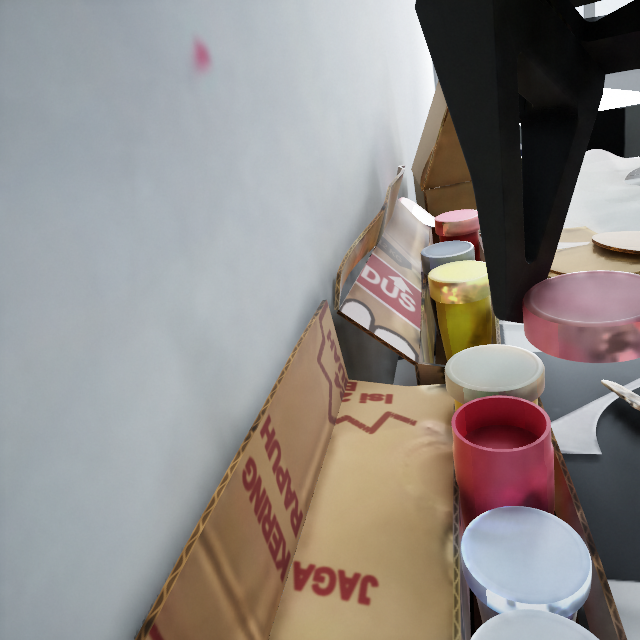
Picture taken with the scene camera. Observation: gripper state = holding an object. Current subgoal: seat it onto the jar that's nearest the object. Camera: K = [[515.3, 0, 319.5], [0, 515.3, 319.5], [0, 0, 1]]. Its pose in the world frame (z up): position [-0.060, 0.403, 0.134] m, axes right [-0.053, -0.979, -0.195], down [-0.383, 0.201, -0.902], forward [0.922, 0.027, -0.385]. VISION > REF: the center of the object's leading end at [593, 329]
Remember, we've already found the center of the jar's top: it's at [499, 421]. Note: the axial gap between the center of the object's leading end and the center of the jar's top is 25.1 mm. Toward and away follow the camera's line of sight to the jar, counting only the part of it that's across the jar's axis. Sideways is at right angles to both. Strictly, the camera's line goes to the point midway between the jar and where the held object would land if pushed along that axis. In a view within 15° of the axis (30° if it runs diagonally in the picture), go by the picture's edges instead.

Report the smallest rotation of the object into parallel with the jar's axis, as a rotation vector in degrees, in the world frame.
[2, 2, 0]

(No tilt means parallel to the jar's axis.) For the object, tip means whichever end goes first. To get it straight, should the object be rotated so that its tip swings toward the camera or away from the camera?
Toward the camera

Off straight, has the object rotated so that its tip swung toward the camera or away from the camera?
Away from the camera
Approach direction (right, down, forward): [0.20, 0.90, 0.39]
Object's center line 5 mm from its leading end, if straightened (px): [593, 310]

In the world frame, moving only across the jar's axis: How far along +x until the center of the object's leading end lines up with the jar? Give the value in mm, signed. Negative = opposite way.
5.8
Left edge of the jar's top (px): [451, 419]
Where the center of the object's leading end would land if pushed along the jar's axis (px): [592, 417]

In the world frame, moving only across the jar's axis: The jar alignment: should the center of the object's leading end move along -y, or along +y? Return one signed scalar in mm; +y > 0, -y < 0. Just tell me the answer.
21.7
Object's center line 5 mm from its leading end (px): [593, 310]

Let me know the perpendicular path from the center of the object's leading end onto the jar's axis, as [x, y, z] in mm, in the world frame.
[5.8, 21.7, 0.0]
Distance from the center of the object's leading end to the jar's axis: 22.5 mm
